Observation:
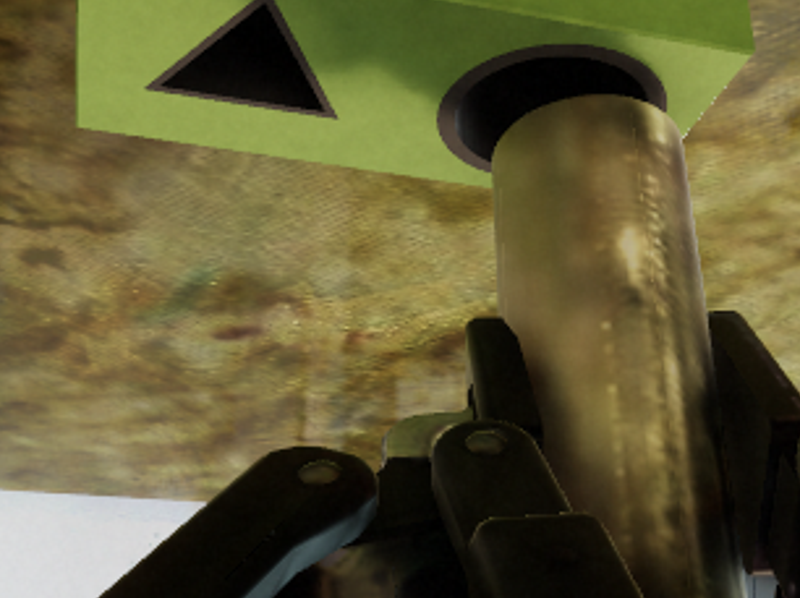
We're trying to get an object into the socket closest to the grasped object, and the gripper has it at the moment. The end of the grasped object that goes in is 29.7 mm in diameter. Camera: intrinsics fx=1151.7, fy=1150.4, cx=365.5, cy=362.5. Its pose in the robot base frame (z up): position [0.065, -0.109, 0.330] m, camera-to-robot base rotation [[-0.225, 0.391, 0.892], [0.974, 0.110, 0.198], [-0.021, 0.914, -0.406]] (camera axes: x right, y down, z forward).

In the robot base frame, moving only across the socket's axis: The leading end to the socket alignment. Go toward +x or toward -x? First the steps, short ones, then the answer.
Move to the right ≈ -5.2 mm, along [-0.41, 0.91, 0.00]
Move further from the camera ≈ 0.1 mm, along [0.91, 0.41, 0.00]
x: -5.2 × -0.41 + 0.1 × 0.91 = 2.2 mm
Answer: +x
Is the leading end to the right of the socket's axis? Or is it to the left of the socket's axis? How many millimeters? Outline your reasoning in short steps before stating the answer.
Leading end at (585, 154), socket at (550, 118)
Gap along the axis ≈ 7.8 mm
Pushed straight in, it lands at (582, 114)
Its miss has a component of 32.5 px to the right
Scale that way ≈ 6.28 px/mm
Offset = 32.5 / 6.28 = 5.2 mm
Answer: 5.2 mm right
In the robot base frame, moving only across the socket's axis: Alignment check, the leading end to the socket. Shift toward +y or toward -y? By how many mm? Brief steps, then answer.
Move to the right ≈ -5.2 mm, along [-0.41, 0.91, 0.00]
Move further from the camera ≈ 0.1 mm, along [0.91, 0.41, 0.00]
y: -5.2 × 0.91 + 0.1 × 0.41 = -4.7 mm
Answer: 4.7 mm -y
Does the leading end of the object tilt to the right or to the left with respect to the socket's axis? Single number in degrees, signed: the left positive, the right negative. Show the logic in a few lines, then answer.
Leading end at (585, 154)
50 mm back along its center line: (613, 442)
If it were straight, that would be at (605, 452)
The difference has a component of 7.9 px to the right
At about 7.3 px/mm, that's 7.9 / 7.3 = 1.1 mm
Its rear end leans asin(1.1 / 50) = 1° that way, so its leading end points to the left
Answer: +1
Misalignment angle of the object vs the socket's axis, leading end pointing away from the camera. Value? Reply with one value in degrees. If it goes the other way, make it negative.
+4
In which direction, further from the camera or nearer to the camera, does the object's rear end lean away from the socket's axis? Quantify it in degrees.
4 degrees nearer
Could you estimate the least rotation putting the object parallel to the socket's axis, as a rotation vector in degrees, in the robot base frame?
[0, 4, 0]
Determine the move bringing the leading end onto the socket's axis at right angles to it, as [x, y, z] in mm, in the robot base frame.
[2.2, -4.7, 0.0]
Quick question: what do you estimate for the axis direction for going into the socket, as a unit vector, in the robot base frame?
[0.00, 0.00, -1.00]
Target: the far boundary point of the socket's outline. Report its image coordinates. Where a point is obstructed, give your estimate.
(554, 170)
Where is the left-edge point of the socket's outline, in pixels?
(455, 127)
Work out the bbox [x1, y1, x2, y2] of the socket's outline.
[455, 56, 648, 171]
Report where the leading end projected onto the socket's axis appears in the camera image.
(552, 158)
